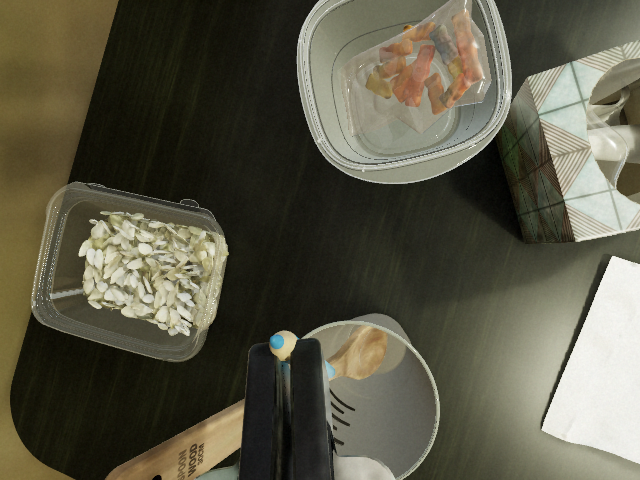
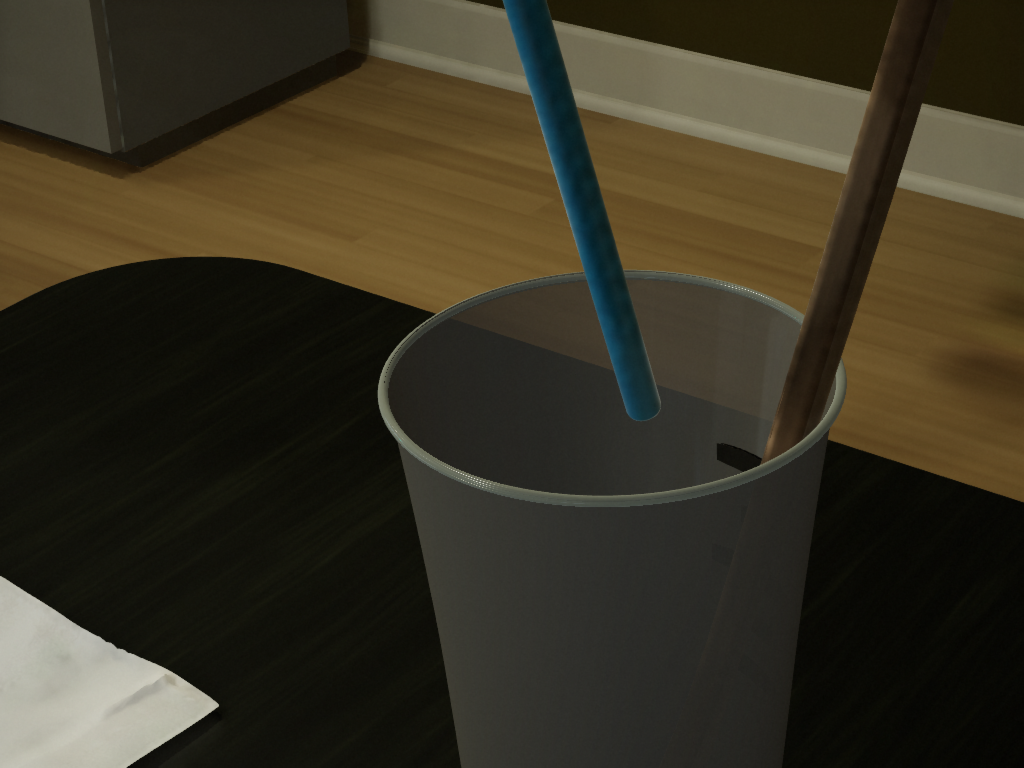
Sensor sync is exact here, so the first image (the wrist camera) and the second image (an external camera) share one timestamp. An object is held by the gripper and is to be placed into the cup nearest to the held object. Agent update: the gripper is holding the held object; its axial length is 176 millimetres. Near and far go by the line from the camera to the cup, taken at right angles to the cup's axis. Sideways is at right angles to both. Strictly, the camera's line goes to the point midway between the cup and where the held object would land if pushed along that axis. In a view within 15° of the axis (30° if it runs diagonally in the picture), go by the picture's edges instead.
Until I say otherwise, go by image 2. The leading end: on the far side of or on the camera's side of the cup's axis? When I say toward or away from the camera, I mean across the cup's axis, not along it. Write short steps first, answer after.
Image 2: leading end at x=644, y=410, cup at x=610, y=373
Image 1: leading end at x=329, y=372, cup at x=353, y=405
Let g be the gap along the axis, d the offset away from image 2's camera, and s the offset to the right in image 2
s ≈ 6.8 mm
In image 2 it looks -7.6 mm out along the axis: 0.87 g + 0.49 d = -7.6
In image 1 it looks -19.6 mm across the axis (right is positive): 0.61 d - 0.79 s = -19.6
Solving: g = 4.4 mm, d = -23.3 mm
Final answer: Camera's side
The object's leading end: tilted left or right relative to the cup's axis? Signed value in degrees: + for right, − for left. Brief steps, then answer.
Leading end at x=644, y=410
50 mm back along its center line: x=589, y=223
If it were straight, that would be at x=640, y=180
The difference has a component of 51.7 px left
At about 5.38 px/mm, that's 51.7 / 5.38 = 9.6 mm
Its rear end leans asin(9.6 / 50) = 11° that way, so its leading end points right
Final answer: 11
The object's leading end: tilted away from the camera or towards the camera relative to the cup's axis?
Away
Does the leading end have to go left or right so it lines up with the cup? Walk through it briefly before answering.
Leading end at x=644, y=410, cup at x=610, y=373
Gap along the axis ≈ 4.3 mm
Pushed straight in, it lands at x=645, y=429
Its miss has a component of 33.0 px right
Scale that way ≈ 4.88 px/mm
Offset = 33.0 / 4.88 = 6.8 mm
Final answer: Left
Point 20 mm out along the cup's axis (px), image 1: x=349, y=418
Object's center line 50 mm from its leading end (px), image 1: x=322, y=368
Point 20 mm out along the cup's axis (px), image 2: x=608, y=288
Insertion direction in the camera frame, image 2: [0.04, 0.87, 0.49]
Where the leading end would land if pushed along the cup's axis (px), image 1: x=330, y=370
